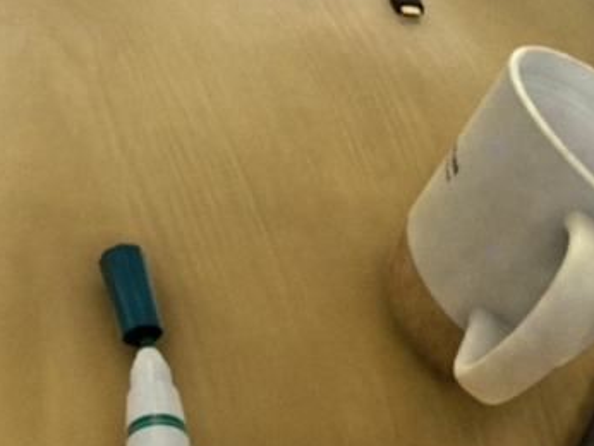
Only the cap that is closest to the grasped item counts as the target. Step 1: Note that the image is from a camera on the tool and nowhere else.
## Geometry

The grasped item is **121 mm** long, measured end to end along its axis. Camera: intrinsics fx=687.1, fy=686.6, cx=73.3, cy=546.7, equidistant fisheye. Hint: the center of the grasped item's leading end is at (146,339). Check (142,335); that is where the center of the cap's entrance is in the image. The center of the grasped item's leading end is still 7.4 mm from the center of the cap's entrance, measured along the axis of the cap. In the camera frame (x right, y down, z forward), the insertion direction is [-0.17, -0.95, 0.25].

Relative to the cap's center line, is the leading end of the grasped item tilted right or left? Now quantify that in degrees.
6° right
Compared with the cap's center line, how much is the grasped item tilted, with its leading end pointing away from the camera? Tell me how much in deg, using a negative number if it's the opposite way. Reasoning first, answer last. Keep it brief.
If it were straight, the grasped item would be seen about 60° from end-on
It's seen about 47° from end-on
Its tail end leans 60 - 47 = 13° towards the camera, so its leading end points away from the camera
So: +13
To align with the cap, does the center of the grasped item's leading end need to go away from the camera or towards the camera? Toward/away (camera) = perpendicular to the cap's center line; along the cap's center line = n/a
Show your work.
Leading end at (146,339), cap at (142,335)
Gap along the axis ≈ 7.4 mm
Pushed straight in, it lands at (141,320)
Its miss has a component of 15.2 px towards the camera
Scale that way ≈ 1.55 px/mm
Offset = 15.2 / 1.55 = 9.8 mm
So: away
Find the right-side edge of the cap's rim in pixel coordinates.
(161,331)
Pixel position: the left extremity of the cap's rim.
(123,340)
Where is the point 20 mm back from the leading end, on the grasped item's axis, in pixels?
(151,386)
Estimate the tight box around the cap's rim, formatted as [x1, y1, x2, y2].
[123, 325, 161, 345]
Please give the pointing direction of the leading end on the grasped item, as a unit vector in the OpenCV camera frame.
[-0.01, -0.90, 0.45]
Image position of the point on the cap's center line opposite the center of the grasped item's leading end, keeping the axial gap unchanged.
(147,353)
